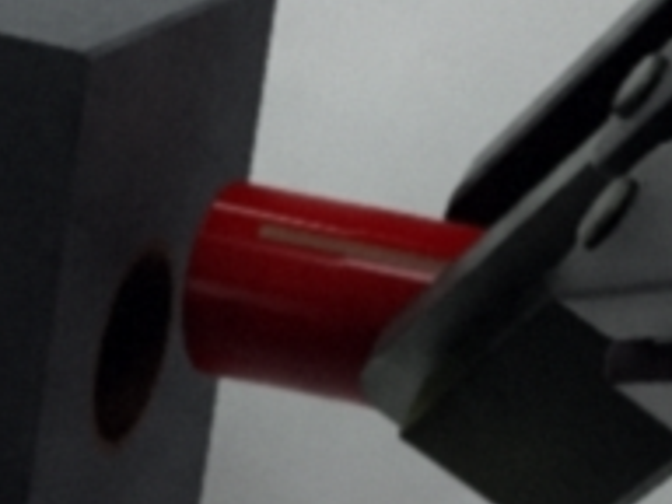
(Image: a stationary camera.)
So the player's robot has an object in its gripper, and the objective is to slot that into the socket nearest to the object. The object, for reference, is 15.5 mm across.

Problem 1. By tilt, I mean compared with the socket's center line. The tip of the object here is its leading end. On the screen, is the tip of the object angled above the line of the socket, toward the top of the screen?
No
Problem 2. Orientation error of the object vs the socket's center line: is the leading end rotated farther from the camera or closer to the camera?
Farther
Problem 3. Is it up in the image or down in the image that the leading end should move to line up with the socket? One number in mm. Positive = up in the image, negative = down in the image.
-7.0
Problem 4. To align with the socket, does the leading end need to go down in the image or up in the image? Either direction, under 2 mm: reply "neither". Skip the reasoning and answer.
Down
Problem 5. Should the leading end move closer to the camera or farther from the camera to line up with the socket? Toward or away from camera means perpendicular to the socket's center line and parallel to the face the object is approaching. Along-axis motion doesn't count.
Farther
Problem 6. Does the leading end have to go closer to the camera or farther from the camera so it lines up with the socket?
Farther
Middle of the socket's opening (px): (133, 345)
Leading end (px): (219, 277)
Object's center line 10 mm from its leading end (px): (337, 300)
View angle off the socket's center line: 72 degrees
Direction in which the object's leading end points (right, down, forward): [-0.90, -0.18, 0.39]
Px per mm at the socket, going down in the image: 12.4
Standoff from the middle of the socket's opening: 7.0 mm
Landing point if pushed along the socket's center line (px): (137, 257)
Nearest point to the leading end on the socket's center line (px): (214, 366)
